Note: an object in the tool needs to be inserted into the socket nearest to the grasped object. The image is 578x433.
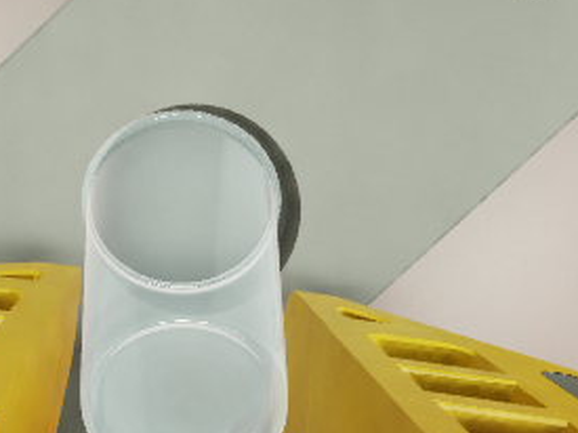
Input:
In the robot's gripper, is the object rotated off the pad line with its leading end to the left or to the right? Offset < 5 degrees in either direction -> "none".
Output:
none
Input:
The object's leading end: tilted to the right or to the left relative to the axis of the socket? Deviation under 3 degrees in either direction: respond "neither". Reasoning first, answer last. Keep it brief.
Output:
Leading end at (180, 202)
50 mm back along its center line: (183, 381)
If it were straight, that would be at (176, 217)
The difference has a component of 6.5 px to the right
At about 8.66 px/mm, that's 6.5 / 8.66 = 0.8 mm
Its back end leans asin(0.8 / 50) = 1° that way, so its leading end points to the left
Answer: neither
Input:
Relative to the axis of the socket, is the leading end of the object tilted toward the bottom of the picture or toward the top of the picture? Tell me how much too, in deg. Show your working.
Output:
Leading end at (180, 202)
50 mm back along its center line: (183, 381)
If it were straight, that would be at (176, 217)
The difference has a component of 168.8 px toward the bottom of the picture
At about 8.64 px/mm, that's 168.8 / 8.64 = 19.5 mm
Its back end leans asin(19.5 / 50) = 23° that way, so its leading end points toward the top of the picture
Answer: 23 degrees up
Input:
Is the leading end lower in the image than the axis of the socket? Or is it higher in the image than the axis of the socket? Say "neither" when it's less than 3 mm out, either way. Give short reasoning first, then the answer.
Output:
Leading end at (180, 202), socket at (193, 209)
Gap along the axis ≈ 6.9 mm
Pushed straight in, it lands at (181, 200)
Its miss has a component of 8.7 px toward the top of the picture
Scale that way ≈ 5.96 px/mm
Offset = 8.7 / 5.96 = 1.5 mm
Answer: neither
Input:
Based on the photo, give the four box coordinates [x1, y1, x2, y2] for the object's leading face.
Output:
[82, 109, 280, 288]
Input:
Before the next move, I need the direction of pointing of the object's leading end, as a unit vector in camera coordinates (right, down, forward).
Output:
[0.06, -0.39, 0.92]
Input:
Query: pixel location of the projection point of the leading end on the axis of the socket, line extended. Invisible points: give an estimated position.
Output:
(194, 211)
